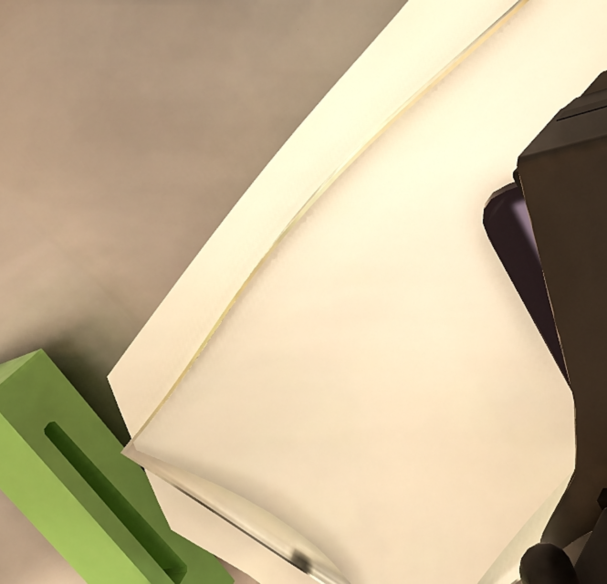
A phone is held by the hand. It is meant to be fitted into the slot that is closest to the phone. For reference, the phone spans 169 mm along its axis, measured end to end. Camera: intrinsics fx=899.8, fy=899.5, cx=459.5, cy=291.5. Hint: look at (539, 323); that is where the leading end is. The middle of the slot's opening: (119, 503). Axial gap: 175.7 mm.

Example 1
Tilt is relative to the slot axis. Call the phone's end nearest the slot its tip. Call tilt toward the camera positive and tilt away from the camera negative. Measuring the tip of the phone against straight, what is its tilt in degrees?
+3.4°

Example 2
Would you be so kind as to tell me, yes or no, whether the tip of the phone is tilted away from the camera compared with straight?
No

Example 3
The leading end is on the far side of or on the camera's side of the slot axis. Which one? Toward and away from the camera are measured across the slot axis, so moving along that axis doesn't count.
far side

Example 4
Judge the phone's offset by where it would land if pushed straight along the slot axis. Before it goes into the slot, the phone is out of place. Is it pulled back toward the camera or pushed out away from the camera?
Pushed out

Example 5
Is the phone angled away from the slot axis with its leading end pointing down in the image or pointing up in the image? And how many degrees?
down, 0.7°

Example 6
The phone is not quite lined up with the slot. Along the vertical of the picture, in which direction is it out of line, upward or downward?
Upward

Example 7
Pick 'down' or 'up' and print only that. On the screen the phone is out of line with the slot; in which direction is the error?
up
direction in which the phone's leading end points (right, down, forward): [-0.84, 0.26, 0.47]
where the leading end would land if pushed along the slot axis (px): (110, 438)
